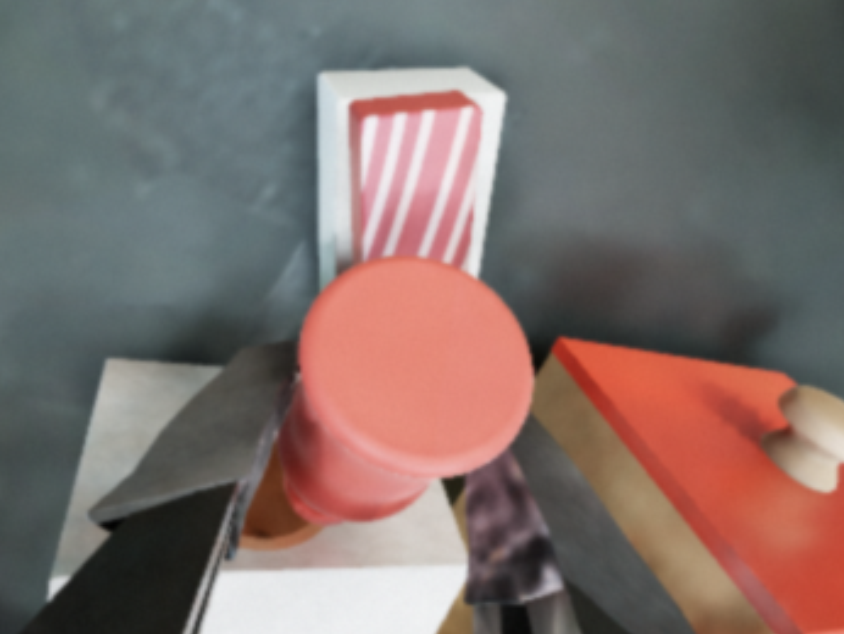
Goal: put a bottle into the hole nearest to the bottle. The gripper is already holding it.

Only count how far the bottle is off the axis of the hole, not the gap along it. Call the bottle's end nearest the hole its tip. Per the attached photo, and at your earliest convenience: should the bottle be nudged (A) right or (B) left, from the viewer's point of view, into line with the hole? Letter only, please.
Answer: B
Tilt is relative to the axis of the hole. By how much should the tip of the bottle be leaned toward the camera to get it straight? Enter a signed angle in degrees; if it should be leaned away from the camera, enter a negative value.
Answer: 28°
